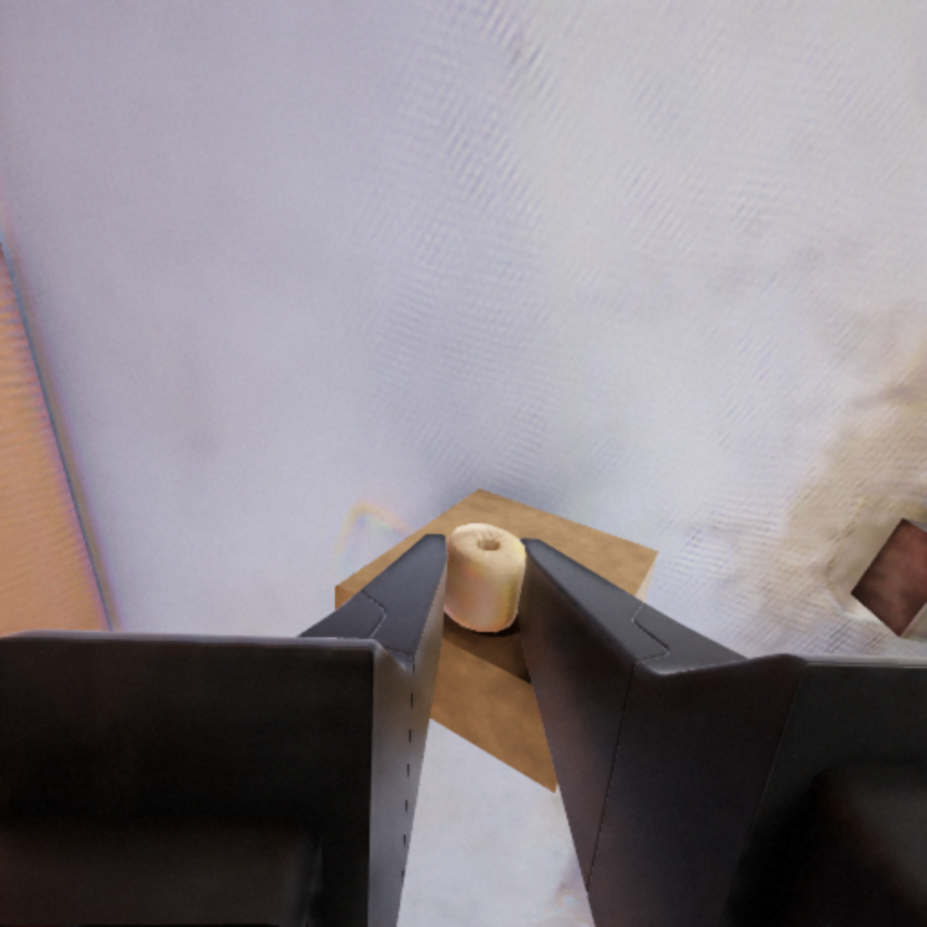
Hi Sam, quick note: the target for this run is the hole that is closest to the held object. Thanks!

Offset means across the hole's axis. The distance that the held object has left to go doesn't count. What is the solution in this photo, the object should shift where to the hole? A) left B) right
B

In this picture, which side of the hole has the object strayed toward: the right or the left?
It has strayed toward the left.

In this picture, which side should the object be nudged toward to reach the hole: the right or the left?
It should be nudged toward the right.

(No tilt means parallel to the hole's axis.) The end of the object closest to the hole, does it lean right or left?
It leans left.

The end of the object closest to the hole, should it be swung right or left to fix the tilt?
It should be swung right.

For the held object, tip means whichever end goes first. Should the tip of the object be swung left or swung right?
It should be swung right.

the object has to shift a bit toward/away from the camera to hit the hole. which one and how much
away, 2.9 mm

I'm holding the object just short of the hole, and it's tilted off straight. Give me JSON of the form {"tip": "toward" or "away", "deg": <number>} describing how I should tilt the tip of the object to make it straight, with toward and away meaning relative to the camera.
{"tip": "toward", "deg": 16}

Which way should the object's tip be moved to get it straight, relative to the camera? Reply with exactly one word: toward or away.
toward
